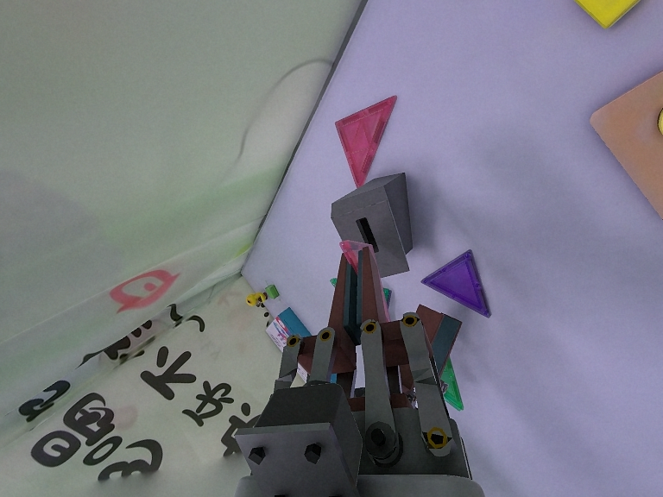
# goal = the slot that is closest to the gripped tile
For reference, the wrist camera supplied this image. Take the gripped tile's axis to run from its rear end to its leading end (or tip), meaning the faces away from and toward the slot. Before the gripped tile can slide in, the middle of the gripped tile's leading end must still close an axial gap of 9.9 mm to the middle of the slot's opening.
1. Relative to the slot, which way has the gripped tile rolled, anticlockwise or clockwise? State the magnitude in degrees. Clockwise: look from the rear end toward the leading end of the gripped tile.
1° anticlockwise
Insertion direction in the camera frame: [0.03, -0.65, 0.76]
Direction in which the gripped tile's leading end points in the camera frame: [0.09, -0.66, 0.74]
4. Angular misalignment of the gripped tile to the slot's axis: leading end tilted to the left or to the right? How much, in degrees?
3° right
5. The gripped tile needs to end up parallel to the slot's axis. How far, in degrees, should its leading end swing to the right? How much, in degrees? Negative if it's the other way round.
-3
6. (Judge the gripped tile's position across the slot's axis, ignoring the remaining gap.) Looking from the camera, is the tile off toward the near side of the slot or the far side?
Far side
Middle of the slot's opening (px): (368, 236)
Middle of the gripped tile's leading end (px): (368, 245)
